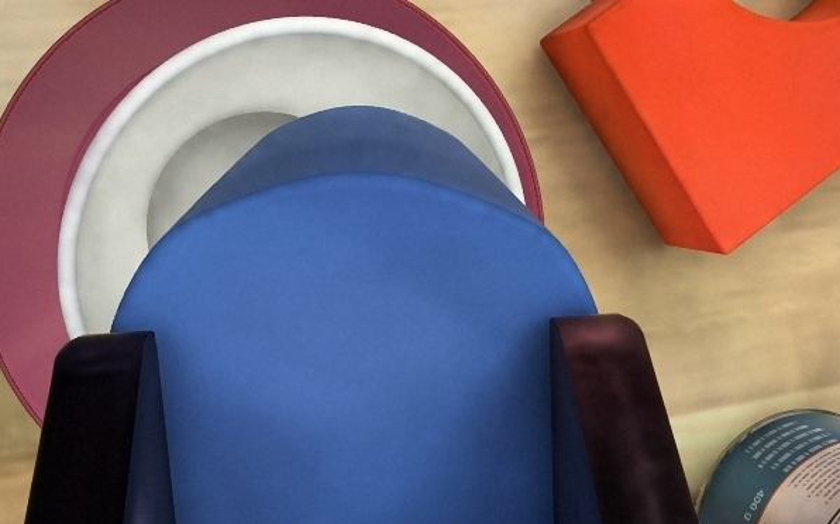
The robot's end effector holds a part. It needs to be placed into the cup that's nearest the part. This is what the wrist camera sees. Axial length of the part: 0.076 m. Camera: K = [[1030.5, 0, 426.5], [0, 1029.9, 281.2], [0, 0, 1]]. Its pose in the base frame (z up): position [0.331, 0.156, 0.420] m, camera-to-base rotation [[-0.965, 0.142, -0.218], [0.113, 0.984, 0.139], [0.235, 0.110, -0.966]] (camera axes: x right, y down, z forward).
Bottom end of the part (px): (361, 232)
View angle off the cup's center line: 8°
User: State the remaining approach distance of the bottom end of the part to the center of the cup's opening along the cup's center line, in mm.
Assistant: Can't tell exactly from nearly end-on: about 7 to 26 mm. A side view would help.
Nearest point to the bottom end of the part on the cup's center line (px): (321, 267)
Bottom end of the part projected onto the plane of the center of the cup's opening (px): (338, 224)
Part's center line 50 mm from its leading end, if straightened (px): (445, 263)
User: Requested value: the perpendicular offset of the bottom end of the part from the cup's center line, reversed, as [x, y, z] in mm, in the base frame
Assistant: [6.5, 4.4, 0.0]
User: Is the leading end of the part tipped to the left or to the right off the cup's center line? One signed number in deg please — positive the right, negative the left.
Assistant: +9
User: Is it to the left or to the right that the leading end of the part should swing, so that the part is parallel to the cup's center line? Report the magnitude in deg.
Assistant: Left, 9°
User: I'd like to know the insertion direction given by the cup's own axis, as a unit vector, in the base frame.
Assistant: [0.00, 0.00, -1.00]
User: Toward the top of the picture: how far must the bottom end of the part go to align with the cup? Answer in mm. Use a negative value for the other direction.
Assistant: -5
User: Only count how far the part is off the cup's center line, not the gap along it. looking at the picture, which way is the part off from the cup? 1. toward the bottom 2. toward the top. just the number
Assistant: 2
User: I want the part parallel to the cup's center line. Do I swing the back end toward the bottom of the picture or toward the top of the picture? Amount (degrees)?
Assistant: Up, 7°
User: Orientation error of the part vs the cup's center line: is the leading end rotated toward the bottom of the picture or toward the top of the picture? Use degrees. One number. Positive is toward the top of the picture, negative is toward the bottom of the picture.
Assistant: +7
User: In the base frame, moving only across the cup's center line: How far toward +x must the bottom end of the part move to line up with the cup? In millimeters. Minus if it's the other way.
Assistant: +6
